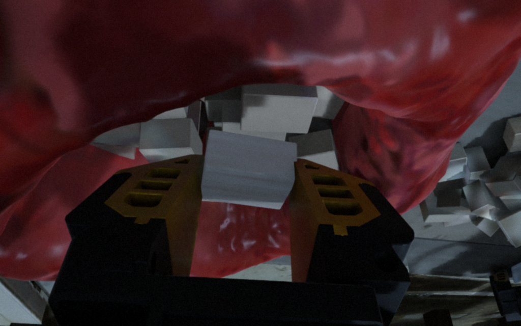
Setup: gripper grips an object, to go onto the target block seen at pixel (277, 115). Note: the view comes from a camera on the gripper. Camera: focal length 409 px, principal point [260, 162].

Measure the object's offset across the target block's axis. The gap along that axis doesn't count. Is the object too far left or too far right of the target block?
left

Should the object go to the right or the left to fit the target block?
It should go to the right.

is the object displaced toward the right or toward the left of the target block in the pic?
toward the left

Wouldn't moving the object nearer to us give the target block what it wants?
No

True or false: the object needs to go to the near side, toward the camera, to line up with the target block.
False

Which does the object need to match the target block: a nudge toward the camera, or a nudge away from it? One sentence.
It needs a nudge away from the camera.

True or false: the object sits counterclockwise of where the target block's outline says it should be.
False.

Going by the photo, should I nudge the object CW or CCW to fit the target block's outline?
Nudge it 6.6° CCW.

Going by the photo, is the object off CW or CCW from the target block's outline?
It's off 6.6° CW.

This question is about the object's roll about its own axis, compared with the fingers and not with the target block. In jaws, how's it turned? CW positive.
+9.4°

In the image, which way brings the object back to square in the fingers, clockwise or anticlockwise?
anticlockwise

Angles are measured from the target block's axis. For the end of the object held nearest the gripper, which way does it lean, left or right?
left

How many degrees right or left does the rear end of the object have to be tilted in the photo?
3.3° right.

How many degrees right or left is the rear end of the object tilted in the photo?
3.3° left.
